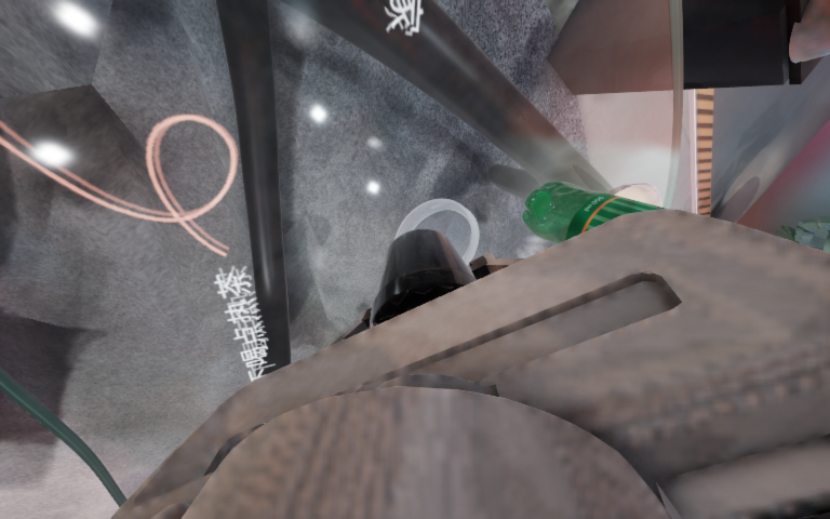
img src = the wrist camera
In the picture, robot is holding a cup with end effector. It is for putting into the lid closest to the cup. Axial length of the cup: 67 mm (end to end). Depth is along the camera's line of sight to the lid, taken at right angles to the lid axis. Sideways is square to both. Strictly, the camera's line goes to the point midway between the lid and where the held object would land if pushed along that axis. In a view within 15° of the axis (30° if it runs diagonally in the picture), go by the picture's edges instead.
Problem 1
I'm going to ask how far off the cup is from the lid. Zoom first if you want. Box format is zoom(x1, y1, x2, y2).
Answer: zoom(320, 140, 510, 330)
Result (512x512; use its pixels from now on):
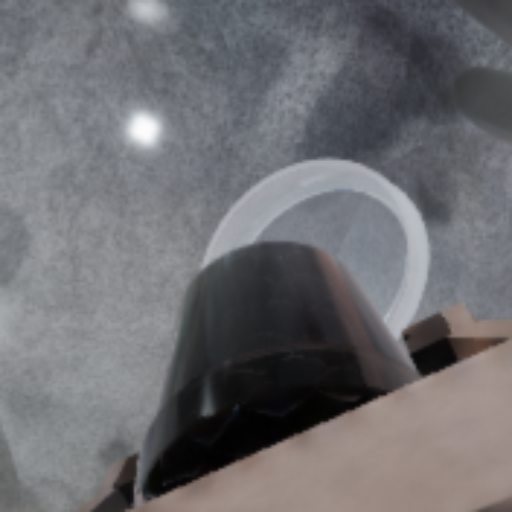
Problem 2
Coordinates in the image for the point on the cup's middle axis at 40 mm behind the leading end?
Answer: (290, 424)
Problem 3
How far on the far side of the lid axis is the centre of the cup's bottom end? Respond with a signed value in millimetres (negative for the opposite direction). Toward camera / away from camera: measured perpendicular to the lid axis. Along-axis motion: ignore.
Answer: -13
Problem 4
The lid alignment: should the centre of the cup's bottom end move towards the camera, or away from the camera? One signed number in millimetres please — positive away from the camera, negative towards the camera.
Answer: +13
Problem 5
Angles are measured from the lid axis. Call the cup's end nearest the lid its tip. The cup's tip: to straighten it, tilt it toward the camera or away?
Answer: Toward, by 9°.
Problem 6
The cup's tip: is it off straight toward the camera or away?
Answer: Away, by 9°.
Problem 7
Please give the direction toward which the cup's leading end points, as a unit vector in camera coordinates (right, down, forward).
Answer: [-0.08, -0.55, 0.83]
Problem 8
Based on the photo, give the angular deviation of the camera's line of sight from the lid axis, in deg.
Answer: 39°
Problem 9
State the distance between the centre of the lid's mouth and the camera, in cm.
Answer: 20.8 cm
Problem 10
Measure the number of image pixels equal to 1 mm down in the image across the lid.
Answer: 3.5
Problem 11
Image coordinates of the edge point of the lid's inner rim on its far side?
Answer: (380, 346)
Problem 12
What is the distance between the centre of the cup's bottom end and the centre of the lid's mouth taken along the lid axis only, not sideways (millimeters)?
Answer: 9 mm
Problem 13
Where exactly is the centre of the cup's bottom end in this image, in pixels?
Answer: (271, 323)
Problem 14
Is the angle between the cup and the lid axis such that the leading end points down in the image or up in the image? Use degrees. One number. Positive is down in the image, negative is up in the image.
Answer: -17
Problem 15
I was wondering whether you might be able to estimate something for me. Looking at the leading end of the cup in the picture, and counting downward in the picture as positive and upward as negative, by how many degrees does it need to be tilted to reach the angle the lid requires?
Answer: +17°
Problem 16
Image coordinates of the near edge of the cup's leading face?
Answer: (209, 260)
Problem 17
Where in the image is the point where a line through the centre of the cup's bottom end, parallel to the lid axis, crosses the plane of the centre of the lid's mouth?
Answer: (258, 309)
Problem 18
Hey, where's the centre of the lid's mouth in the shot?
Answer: (328, 291)
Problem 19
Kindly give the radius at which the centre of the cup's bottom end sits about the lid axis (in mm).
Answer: 22 mm
